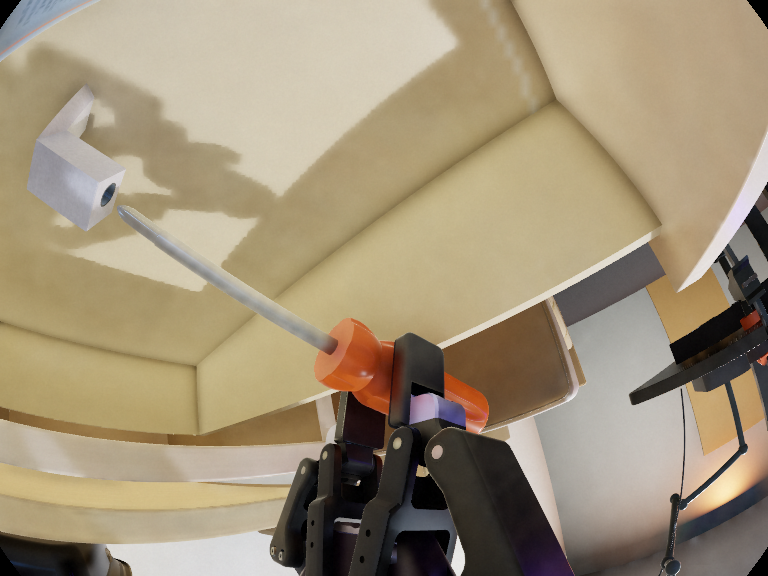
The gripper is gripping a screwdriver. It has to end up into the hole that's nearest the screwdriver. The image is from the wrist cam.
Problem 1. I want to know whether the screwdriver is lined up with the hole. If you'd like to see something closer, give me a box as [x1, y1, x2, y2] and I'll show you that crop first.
[90, 150, 220, 280]
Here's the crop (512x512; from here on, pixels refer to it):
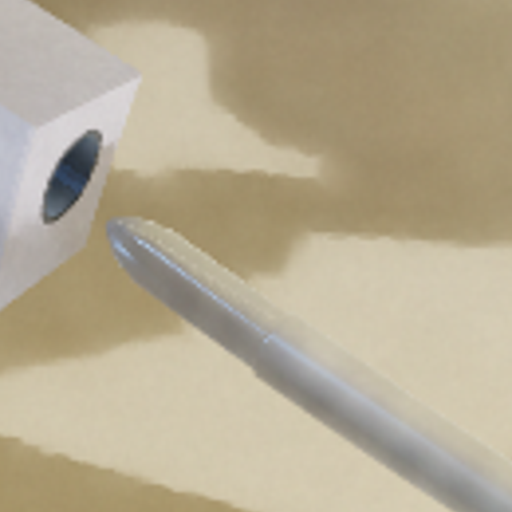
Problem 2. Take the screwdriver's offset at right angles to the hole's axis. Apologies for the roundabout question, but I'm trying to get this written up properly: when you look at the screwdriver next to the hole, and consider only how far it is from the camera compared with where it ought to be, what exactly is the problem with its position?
It's too close to the camera
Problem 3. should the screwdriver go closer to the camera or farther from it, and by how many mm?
farther from the camera, 2.2 mm
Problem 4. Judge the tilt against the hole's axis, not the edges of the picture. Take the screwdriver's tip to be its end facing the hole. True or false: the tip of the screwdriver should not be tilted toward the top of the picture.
True
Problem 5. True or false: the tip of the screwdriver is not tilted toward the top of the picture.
False
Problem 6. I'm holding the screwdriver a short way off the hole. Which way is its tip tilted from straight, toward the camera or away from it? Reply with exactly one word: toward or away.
away
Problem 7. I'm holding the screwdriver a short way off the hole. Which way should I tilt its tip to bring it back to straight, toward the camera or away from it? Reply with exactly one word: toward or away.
toward
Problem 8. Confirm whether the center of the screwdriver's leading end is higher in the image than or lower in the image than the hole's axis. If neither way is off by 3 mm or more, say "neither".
neither
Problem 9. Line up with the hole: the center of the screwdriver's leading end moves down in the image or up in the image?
Up
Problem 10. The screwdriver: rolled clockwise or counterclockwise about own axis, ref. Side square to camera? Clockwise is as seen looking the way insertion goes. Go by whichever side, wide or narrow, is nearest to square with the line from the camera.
Counterclockwise
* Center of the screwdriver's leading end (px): [109, 223]
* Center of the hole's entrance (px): [71, 176]
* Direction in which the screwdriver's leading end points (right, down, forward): [-0.76, -0.52, -0.39]
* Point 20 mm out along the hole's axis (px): [225, 273]
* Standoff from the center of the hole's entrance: 7.2 mm
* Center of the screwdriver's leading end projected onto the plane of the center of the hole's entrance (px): [55, 188]
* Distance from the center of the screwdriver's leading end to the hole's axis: 2.8 mm
